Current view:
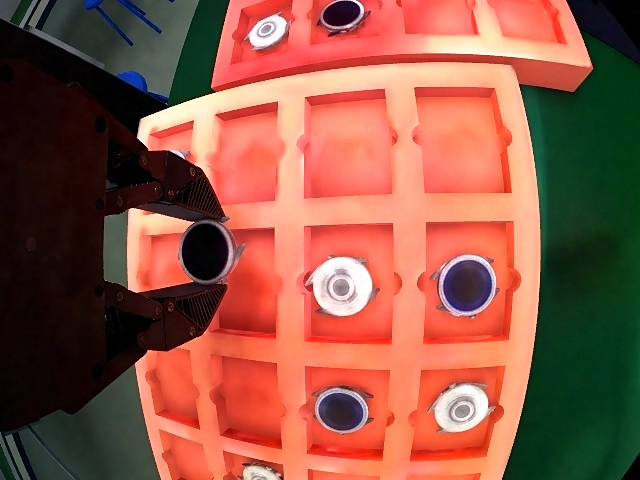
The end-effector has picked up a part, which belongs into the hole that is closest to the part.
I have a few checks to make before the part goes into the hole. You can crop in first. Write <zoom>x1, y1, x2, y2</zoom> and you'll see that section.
<zoom>60, 120, 320, 380</zoom>
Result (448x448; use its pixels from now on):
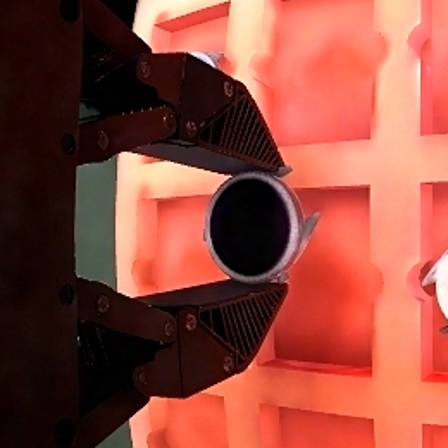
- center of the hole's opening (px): [308, 281]
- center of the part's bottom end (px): [261, 227]
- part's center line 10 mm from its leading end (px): [247, 227]
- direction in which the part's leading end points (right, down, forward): [0.16, 0.05, 0.99]
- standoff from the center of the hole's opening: 29.2 mm
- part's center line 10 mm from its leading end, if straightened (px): [245, 227]
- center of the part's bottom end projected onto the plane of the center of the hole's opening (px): [300, 227]
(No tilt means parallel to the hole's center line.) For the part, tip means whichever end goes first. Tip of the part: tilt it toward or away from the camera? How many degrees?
Toward, 6°
